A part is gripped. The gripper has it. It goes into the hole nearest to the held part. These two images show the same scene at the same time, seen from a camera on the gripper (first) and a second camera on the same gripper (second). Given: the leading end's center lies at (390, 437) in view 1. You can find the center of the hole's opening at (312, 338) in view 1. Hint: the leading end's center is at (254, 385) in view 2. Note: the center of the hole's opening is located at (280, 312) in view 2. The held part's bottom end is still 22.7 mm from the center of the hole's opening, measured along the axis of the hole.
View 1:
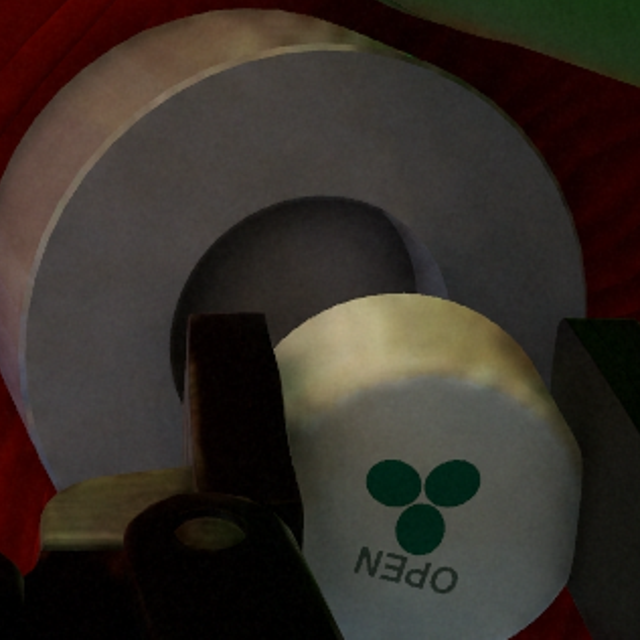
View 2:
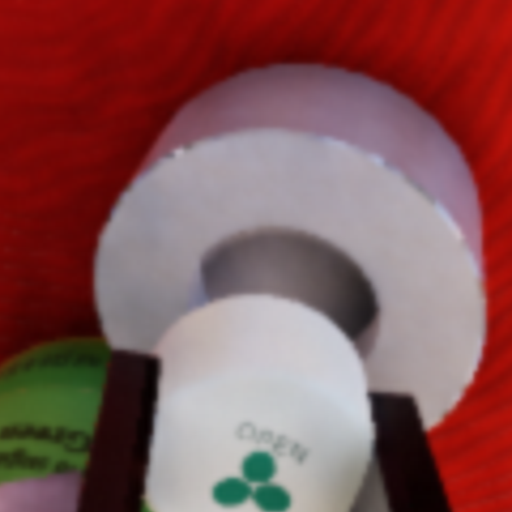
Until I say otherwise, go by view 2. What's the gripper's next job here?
Swing the part's rear end 10.6° to the left and 4.6° further from the camera, pivoting on its leading end. Shift the part 0.9 mm to the right and 2.9 mm further from the camera. Then guide it straight in.
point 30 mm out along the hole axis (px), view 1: (411, 434)
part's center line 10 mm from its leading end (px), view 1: (407, 483)
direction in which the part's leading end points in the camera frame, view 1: [-0.01, -0.30, 0.95]
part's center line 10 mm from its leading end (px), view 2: (255, 432)
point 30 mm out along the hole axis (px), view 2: (245, 439)
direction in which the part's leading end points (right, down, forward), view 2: [0.02, -0.36, 0.93]
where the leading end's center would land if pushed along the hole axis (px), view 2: (279, 296)
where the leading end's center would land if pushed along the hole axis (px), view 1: (318, 364)
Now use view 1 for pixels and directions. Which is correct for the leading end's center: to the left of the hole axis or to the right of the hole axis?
right
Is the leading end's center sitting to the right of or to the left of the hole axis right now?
right
